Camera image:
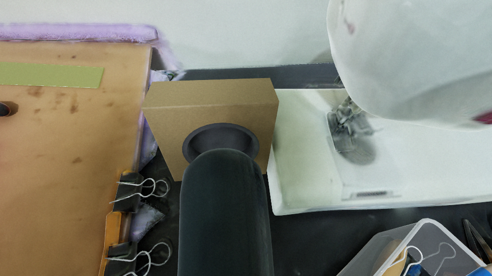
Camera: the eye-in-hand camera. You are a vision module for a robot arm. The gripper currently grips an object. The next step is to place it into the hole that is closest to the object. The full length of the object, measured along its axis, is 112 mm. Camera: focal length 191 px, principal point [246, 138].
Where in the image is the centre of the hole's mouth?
[221, 151]
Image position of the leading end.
[222, 165]
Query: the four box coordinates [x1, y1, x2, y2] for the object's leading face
[192, 146, 252, 181]
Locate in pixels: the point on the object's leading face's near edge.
[222, 146]
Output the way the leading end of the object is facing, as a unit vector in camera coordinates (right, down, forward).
[-0.10, -0.72, 0.69]
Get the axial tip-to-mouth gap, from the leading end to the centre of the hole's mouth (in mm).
19.0 mm
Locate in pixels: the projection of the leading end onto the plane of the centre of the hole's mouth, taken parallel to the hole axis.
[222, 145]
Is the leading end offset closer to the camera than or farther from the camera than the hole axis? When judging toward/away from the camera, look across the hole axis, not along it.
Closer
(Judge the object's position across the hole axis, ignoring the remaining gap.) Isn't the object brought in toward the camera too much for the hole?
Yes
